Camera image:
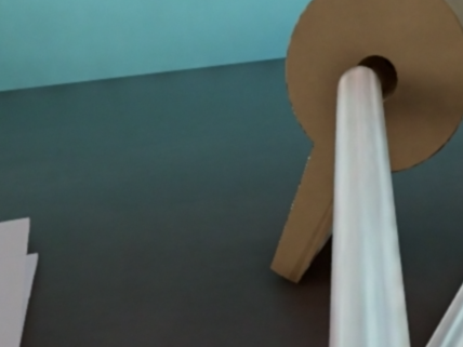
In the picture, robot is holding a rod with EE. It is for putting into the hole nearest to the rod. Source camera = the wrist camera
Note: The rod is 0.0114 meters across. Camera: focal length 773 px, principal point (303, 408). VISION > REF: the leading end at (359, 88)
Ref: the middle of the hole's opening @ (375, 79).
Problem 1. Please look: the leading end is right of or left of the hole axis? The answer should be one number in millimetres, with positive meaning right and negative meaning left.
-2.6
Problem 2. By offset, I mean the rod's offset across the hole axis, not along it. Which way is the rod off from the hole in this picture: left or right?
left
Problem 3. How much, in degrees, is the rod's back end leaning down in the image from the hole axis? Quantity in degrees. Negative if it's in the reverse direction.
2
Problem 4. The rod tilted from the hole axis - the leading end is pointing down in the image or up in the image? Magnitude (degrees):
up, 2°
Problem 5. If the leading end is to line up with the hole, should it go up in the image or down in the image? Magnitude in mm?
up, 0.9 mm
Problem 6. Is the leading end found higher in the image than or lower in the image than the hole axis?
lower
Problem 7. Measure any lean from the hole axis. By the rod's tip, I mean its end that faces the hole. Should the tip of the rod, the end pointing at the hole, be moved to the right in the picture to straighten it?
Yes
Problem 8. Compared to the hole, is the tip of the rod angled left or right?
Left.
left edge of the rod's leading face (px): (337, 88)
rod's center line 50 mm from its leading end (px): (361, 158)
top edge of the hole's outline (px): (376, 54)
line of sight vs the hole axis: 19°
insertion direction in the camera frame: [0.31, -0.57, 0.76]
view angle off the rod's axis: 16°
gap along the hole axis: 7.2 mm
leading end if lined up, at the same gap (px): (368, 86)
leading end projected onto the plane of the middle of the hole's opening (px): (365, 82)
